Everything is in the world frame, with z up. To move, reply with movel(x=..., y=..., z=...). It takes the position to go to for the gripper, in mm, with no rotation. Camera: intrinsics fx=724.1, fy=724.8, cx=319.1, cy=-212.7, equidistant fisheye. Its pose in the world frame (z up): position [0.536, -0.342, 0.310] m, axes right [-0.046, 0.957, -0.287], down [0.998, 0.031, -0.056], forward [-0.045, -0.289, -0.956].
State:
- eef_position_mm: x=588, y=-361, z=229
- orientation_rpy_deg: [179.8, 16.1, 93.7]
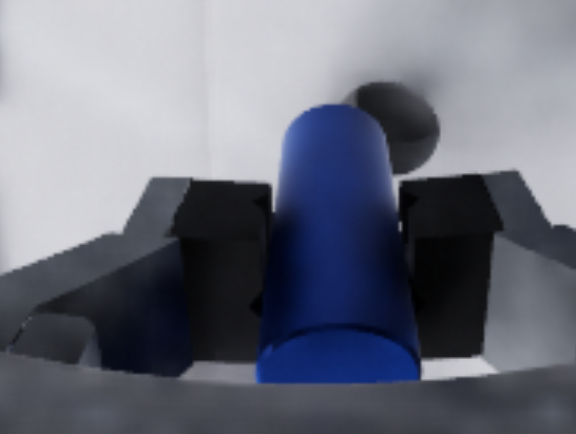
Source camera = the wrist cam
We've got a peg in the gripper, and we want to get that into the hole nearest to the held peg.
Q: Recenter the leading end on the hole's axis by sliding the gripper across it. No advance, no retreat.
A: movel(x=587, y=-354, z=229)
